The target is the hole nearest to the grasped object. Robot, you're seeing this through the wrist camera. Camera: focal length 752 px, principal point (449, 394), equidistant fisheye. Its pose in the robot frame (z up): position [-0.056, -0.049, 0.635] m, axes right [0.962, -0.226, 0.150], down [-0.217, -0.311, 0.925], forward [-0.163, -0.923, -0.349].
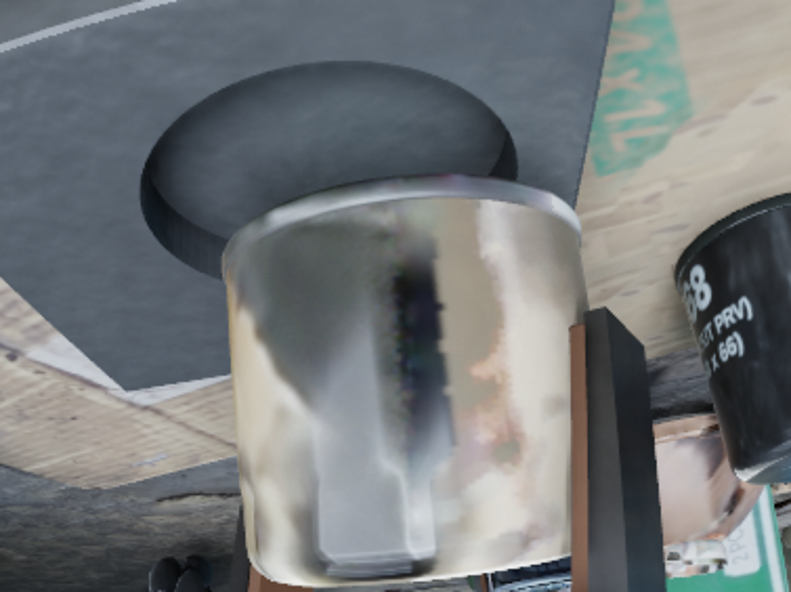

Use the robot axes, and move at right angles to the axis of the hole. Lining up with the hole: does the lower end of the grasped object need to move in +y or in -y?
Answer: +y

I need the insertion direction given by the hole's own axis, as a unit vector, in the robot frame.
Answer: [0.00, 0.00, -1.00]

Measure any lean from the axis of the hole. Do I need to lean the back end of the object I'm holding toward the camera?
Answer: Yes.

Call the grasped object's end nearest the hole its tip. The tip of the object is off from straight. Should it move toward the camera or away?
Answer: away

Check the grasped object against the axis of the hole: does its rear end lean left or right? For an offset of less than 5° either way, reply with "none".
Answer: none

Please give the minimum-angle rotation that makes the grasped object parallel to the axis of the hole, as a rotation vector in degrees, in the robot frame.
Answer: [-11, 5, 0]

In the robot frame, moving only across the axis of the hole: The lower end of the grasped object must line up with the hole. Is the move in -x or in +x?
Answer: -x

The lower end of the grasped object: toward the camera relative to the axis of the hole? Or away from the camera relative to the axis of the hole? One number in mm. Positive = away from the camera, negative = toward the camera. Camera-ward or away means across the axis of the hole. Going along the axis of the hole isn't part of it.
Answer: 4.2

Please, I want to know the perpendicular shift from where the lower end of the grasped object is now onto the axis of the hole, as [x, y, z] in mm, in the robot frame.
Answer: [-10.9, 7.3, 0.0]
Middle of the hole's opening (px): (330, 199)
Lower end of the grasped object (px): (401, 244)
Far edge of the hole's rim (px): (347, 290)
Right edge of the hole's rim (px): (517, 179)
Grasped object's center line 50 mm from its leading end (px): (429, 509)
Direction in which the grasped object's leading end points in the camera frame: [-0.11, -0.98, 0.15]
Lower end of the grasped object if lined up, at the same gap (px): (334, 240)
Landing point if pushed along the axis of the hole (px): (395, 203)
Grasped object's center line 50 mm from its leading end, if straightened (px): (439, 501)
